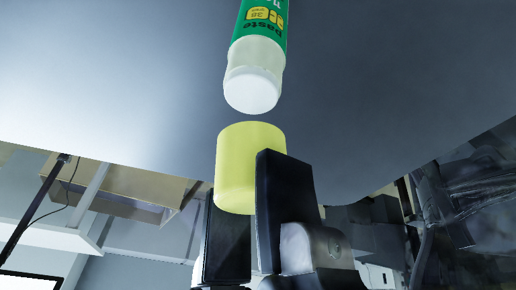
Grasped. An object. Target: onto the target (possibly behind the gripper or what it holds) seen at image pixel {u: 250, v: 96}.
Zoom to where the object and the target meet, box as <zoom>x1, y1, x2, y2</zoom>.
<zoom>180, 10, 380, 210</zoom>
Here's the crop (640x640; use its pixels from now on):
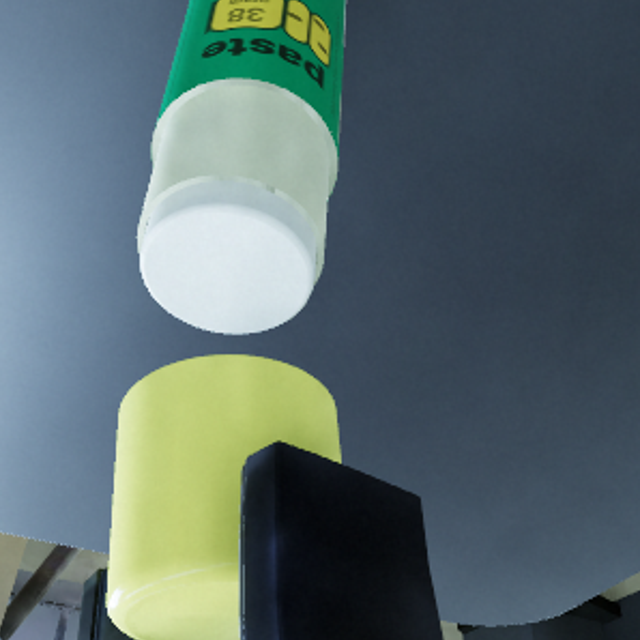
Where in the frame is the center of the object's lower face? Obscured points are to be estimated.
(228, 421)
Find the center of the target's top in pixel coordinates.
(226, 278)
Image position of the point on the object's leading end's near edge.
(239, 353)
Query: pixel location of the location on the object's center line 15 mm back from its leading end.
(229, 515)
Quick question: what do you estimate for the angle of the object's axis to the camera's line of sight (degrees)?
56
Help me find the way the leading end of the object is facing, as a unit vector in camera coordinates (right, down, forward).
[-0.03, -0.84, 0.54]
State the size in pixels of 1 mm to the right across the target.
7.1
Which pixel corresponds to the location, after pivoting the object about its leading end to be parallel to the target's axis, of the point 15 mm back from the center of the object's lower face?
(215, 514)
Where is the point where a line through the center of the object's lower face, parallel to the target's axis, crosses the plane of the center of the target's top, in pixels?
(239, 337)
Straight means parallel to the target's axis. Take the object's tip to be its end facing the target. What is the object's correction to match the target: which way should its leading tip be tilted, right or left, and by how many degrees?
Right, 7 degrees
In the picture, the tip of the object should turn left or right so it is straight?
right
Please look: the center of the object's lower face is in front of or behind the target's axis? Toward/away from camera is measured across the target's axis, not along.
Behind
